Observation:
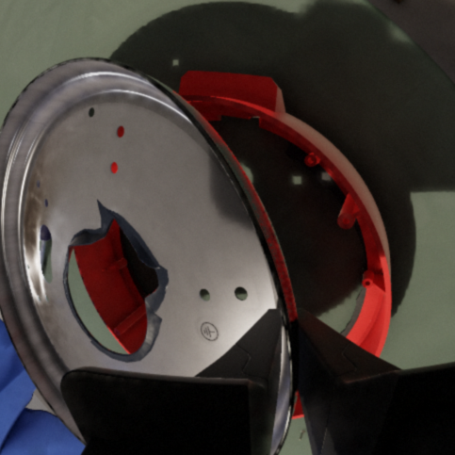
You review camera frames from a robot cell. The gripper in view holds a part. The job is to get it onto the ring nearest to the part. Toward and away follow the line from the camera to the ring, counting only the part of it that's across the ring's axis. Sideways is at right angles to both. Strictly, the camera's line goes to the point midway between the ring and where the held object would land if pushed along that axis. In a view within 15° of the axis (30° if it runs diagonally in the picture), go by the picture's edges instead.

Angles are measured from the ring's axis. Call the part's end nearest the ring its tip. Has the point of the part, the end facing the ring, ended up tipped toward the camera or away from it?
Away from it

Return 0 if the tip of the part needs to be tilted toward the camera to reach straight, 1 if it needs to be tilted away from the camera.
0

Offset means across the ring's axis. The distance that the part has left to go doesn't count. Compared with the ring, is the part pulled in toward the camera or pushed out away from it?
Pushed out

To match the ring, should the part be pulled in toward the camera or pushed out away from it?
Pulled in

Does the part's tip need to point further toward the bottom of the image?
No

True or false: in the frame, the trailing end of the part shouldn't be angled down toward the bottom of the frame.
False

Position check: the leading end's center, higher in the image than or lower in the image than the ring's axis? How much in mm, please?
25 mm higher

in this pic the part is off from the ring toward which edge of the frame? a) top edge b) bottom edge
a

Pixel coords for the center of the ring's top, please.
(189, 305)

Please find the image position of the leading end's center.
(122, 306)

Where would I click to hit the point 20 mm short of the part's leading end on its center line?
(94, 320)

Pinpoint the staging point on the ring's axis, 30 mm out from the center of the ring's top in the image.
(159, 334)

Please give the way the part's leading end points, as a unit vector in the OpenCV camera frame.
[0.41, -0.22, 0.89]

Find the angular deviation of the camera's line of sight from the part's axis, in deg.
54

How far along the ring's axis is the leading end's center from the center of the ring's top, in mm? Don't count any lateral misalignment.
33 mm

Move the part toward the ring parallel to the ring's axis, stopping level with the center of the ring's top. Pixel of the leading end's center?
(158, 278)

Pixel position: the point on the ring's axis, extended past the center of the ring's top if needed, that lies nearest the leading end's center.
(156, 338)

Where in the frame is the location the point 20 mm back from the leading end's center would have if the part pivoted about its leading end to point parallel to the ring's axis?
(97, 326)
